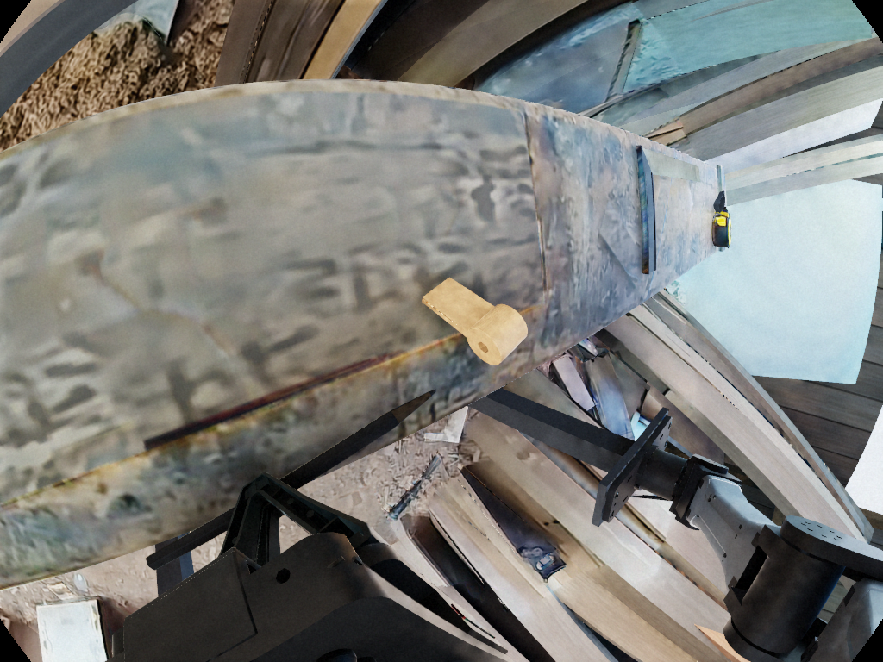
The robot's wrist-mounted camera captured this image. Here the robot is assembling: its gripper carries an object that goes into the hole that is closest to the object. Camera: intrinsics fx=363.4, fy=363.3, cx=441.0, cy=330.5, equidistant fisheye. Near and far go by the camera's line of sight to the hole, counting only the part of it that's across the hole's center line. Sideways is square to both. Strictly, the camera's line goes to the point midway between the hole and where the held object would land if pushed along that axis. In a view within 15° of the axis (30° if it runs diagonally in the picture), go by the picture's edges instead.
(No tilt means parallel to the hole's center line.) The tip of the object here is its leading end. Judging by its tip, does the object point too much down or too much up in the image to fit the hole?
down
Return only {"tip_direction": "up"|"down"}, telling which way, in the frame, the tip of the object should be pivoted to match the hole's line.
{"tip_direction": "up"}
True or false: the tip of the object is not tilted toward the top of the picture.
True
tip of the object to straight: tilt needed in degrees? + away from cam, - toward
+6°
